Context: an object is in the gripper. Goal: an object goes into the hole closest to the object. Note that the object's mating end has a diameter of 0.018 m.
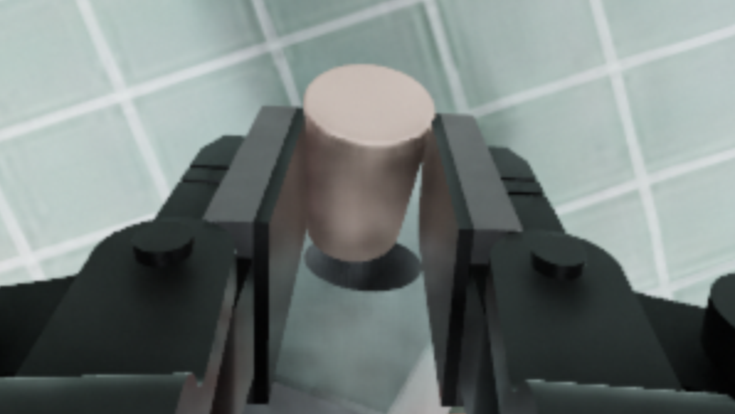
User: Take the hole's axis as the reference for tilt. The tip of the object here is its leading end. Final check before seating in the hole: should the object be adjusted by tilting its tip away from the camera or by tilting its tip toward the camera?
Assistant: It should be adjusted by tilting its tip 24° toward the camera.

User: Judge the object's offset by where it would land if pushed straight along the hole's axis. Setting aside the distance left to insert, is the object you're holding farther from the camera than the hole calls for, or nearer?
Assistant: Nearer

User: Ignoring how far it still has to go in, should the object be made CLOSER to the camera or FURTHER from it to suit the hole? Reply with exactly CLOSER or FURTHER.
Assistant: FURTHER
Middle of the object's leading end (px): (353, 225)
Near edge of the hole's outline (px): (360, 290)
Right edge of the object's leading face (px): (400, 231)
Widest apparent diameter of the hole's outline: 118 px
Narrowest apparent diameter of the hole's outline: 56 px
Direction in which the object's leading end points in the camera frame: [-0.14, 0.81, 0.58]
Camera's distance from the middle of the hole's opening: 12.6 cm

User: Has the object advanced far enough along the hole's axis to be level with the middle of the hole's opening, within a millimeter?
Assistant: No
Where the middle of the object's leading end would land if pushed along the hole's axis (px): (346, 277)
